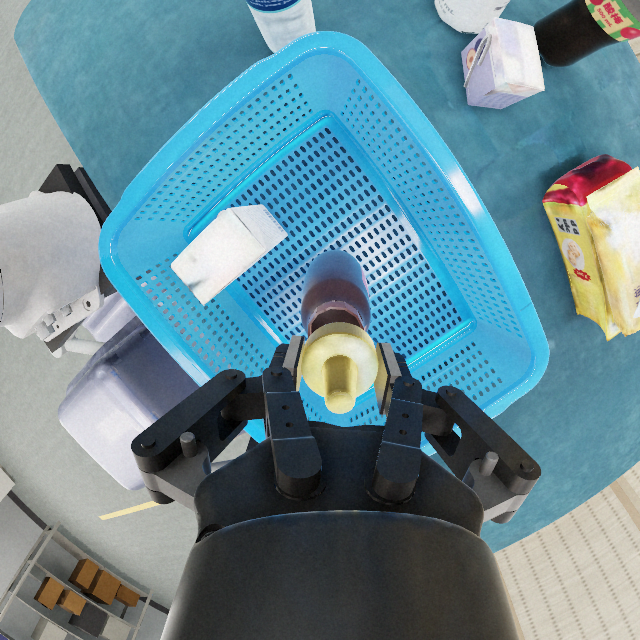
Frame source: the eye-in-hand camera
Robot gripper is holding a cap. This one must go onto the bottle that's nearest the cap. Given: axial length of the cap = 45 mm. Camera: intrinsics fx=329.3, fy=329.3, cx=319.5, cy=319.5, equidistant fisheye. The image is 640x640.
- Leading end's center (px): (339, 355)
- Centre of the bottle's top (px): (335, 333)
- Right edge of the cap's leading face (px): (375, 355)
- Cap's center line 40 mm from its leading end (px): (340, 397)
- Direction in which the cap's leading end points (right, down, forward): [0.05, -0.36, 0.93]
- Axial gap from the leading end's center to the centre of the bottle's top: 19 mm
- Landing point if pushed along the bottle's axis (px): (339, 341)

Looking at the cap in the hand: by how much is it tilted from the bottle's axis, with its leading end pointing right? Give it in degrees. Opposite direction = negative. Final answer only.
0

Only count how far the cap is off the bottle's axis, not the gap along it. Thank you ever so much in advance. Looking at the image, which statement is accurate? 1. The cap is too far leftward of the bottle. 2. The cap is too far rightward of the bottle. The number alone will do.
2

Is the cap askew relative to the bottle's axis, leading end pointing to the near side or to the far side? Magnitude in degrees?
0 deg

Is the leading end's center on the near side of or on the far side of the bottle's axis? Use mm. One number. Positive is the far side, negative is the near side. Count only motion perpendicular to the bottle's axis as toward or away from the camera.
+5

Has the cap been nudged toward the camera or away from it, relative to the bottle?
Away from it
